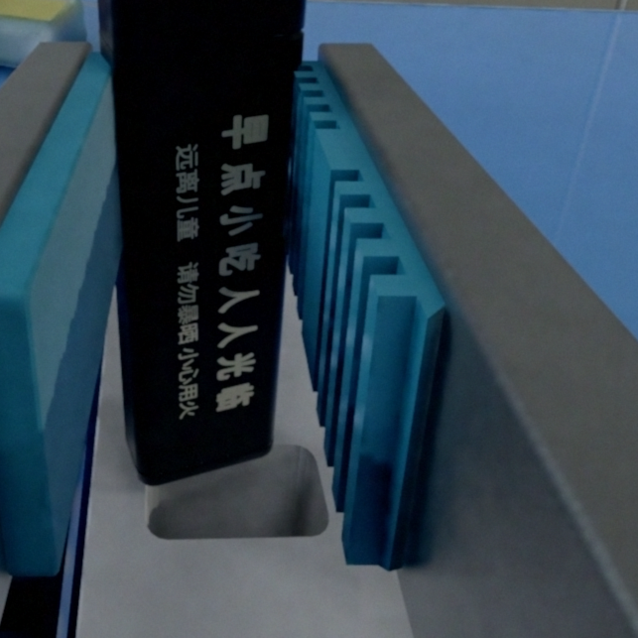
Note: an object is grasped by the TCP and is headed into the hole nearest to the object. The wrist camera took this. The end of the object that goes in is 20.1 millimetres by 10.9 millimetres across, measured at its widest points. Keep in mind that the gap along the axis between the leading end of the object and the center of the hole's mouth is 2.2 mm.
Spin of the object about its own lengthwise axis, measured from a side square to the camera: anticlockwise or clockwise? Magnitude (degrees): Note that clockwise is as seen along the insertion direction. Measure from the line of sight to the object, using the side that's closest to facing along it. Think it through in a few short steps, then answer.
Across its leading end, its midline runs from [130, 462] to [264, 427]
Square to the camera, that would run from [129, 443] to [269, 445]
So it's rolled about 18° anticlockwise
Answer: Anticlockwise, 18°

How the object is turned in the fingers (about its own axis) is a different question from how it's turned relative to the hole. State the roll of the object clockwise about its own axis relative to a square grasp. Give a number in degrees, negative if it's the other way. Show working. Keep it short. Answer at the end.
Across its leading end, its midline runs from [130, 462] to [264, 427]
Square in the fingers, that would run from [129, 443] to [269, 445]
So it's rolled about 19° anticlockwise
Answer: -19

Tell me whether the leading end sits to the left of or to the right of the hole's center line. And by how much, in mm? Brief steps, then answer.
Leading end at [199, 444], hole at [234, 488]
Gap along the axis ≈ 2.2 mm
Pushed straight in, it lands at [198, 455]
Its miss has a component of 37.4 px to the left
Scale that way ≈ 7.08 px/mm
Offset = 37.4 / 7.08 = 5.3 mm
Answer: Left, 5.3 mm

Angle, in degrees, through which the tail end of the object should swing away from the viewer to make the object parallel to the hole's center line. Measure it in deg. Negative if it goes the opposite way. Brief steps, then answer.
Leading end at [199, 444]
50 mm back along its center line: [200, 133]
If it were straight, that would be at [209, 125]
The difference has a component of 7.8 px toward the viewer
At about 3.68 px/mm, that's 7.8 / 3.68 = 2.1 mm
Its tail end leans asin(2.1 / 50) = 2° that way, so its leading end points away from the viewer
Answer: 2

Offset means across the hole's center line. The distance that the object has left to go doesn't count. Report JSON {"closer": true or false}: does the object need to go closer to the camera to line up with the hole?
{"closer": true}

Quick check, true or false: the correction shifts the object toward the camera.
True

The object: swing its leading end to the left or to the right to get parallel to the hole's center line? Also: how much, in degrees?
Left, 1°

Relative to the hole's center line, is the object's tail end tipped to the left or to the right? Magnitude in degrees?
Left, 1°

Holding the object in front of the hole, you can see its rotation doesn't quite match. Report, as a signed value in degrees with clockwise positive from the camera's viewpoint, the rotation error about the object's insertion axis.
-16 degrees

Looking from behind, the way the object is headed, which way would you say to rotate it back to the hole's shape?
Clockwise.

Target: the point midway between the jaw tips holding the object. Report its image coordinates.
[204, 143]

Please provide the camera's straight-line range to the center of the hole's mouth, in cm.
11.4 cm

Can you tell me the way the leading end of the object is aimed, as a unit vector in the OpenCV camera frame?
[0.00, 0.87, 0.50]
